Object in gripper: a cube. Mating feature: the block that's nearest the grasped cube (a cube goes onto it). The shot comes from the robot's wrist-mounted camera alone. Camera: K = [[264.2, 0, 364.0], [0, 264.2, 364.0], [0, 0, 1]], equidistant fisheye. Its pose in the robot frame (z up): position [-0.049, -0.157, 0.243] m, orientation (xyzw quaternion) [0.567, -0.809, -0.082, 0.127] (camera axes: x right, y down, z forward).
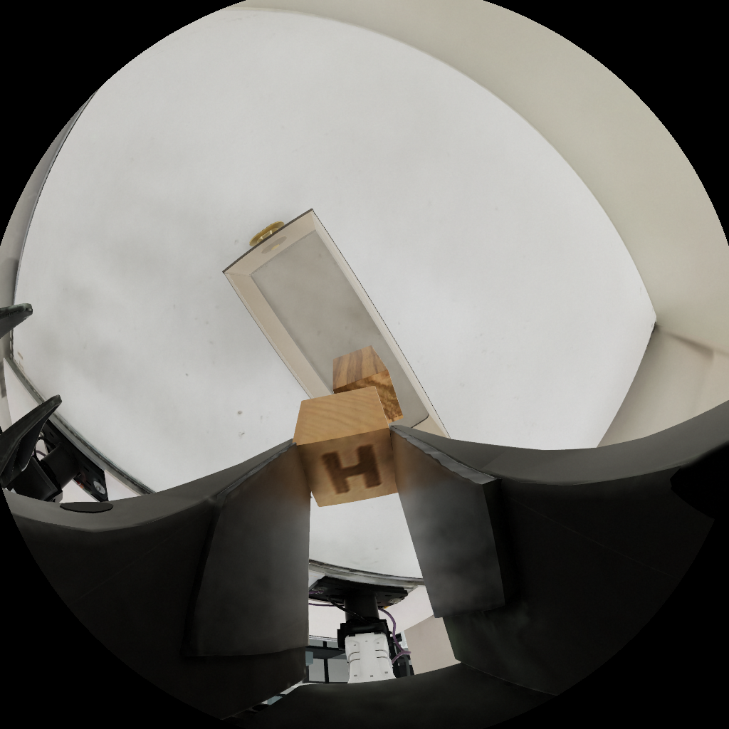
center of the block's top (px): (369, 404)
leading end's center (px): (345, 423)
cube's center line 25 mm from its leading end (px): (349, 464)
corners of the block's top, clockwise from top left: (332, 389), (388, 369), (404, 418), (352, 436)
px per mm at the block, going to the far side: 1.8
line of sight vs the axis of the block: 26°
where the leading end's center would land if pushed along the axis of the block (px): (343, 399)
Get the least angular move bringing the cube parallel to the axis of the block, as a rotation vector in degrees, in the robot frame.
[2, 4, 0]
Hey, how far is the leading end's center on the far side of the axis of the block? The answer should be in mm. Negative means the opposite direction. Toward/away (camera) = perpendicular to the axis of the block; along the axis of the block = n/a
-6
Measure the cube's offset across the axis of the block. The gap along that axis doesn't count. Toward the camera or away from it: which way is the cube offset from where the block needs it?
Toward
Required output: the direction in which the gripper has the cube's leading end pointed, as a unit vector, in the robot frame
[0.06, -0.03, -1.00]
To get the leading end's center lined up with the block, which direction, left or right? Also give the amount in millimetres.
right, 13 mm
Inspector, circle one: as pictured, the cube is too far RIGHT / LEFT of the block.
Left
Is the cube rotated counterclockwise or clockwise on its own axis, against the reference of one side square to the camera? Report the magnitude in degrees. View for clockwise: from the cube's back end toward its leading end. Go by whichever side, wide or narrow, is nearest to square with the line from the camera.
counterclockwise, 8°
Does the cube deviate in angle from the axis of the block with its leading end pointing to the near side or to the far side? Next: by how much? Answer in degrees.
near side, 4°
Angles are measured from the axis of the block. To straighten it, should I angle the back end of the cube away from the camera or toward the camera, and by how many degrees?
Toward the camera, 4 degrees
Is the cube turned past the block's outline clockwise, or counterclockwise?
clockwise
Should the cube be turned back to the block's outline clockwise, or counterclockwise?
counterclockwise
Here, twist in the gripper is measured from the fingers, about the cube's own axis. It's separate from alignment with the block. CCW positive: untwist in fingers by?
-6°
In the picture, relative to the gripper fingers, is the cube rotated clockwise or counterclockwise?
It's rotated counterclockwise.
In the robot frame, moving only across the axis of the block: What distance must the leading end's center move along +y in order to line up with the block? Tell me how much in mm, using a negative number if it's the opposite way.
-11
